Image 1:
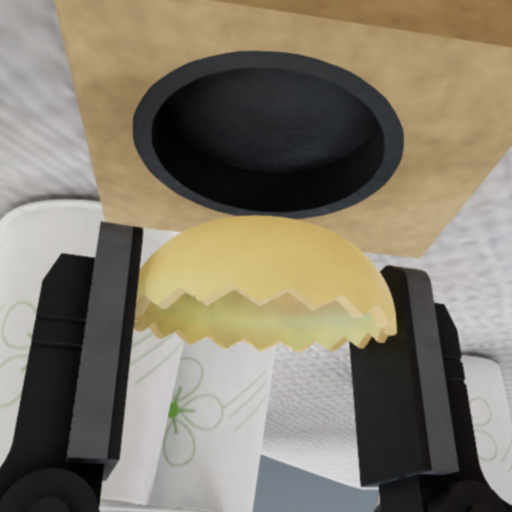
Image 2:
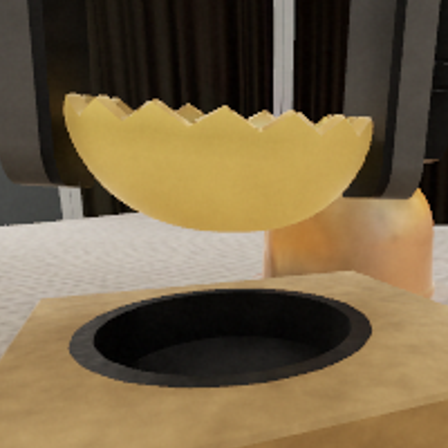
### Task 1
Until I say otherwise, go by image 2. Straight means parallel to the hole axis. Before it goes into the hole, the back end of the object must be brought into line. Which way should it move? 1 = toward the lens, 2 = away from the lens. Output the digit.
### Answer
2
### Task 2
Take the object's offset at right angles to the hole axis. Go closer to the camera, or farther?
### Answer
Closer.
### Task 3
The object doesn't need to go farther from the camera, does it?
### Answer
No, it doesn't.
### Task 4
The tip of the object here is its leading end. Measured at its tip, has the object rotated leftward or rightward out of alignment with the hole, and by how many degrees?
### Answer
Leftward, 3°
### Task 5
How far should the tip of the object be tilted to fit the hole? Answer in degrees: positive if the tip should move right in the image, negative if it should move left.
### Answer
+3°
